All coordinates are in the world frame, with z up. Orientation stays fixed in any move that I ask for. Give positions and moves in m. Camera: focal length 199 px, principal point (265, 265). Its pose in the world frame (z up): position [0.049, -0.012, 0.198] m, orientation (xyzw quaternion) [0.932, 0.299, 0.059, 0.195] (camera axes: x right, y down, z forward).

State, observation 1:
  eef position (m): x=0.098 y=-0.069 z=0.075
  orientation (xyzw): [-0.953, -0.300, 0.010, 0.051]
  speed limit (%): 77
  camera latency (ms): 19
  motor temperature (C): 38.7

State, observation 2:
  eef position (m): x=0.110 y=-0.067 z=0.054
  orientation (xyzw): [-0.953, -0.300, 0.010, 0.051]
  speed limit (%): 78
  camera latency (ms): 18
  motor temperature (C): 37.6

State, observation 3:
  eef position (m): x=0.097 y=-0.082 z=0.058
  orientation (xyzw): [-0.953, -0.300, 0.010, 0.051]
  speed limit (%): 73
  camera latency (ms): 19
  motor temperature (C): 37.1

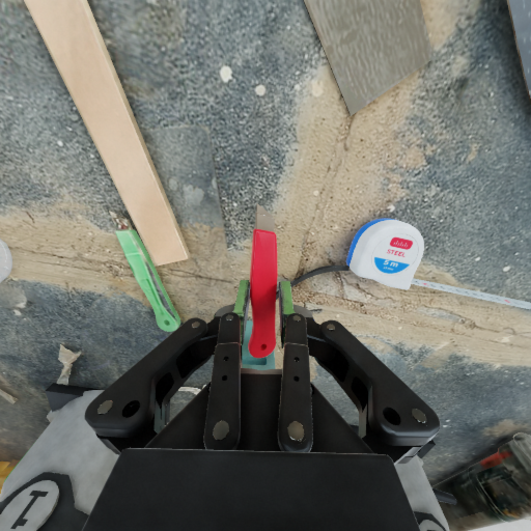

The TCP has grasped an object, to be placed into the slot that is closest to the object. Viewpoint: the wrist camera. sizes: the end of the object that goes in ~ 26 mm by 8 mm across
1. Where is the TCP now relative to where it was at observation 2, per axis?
x=-0.013 y=-0.015 z=0.004
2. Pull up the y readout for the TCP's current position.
-0.082
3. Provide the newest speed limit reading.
73%
